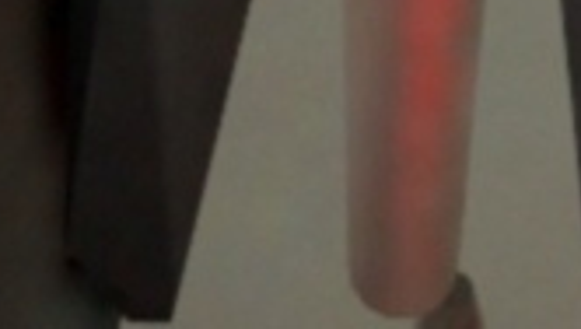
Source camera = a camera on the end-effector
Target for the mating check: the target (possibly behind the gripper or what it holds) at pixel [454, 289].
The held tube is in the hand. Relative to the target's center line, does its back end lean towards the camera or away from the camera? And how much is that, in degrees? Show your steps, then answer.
Leading end at (403, 262)
30 mm back along its center line: (409, 106)
If it were straight, that would be at (411, 103)
The difference has a component of 3.8 px towards the camera
At about 9.47 px/mm, that's 3.8 / 9.47 = 0.4 mm
Its back end leans asin(0.4 / 30) = 1° that way, so its leading end points away from the camera
=> Towards, 1°
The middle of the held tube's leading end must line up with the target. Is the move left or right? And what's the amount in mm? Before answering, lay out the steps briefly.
Leading end at (403, 262), target at (454, 289)
Gap along the axis ≈ 2.0 mm
Pushed straight on, it lands at (403, 271)
Its miss has a component of 53.0 px left
Scale that way ≈ 9.11 px/mm
Offset = 53.0 / 9.11 = 5.8 mm
=> Right, 5.8 mm
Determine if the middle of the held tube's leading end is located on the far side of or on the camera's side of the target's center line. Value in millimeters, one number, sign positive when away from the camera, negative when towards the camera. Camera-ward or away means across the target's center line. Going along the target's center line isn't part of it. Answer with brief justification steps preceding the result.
Leading end at (403, 262), target at (454, 289)
Gap along the axis ≈ 2.0 mm
Pushed straight on, it lands at (403, 271)
Its miss has a component of 14.5 px away from the camera
Scale that way ≈ 9.13 px/mm
Offset = 14.5 / 9.13 = 1.6 mm
=> 1.6
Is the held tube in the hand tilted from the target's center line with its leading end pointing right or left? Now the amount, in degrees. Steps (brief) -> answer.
Leading end at (403, 262)
30 mm back along its center line: (409, 106)
If it were straight, that would be at (411, 103)
The difference has a component of 1.2 px left
At about 10.69 px/mm, that's 1.2 / 10.69 = 0.1 mm
Its back end leans asin(0.1 / 30) = 0° that way
=> 0°
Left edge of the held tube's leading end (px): (347, 258)
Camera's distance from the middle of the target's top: 14.5 cm
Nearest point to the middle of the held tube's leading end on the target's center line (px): (455, 280)
